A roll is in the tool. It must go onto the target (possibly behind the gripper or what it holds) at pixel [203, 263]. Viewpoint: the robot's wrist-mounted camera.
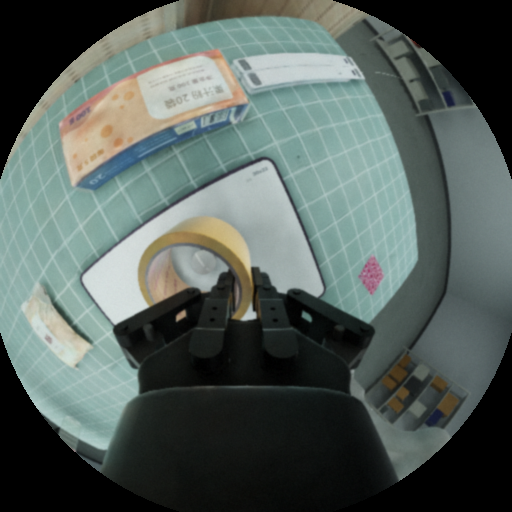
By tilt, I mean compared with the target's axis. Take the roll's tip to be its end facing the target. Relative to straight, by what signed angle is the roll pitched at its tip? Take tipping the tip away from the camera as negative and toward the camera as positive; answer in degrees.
+8.2°
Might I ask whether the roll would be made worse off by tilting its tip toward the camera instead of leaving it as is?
Yes
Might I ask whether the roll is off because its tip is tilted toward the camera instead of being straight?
Yes
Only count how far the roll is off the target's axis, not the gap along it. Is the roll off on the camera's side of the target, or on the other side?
the camera's side
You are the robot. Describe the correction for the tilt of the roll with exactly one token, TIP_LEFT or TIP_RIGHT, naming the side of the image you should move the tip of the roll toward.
TIP_LEFT
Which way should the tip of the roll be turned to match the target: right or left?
Left
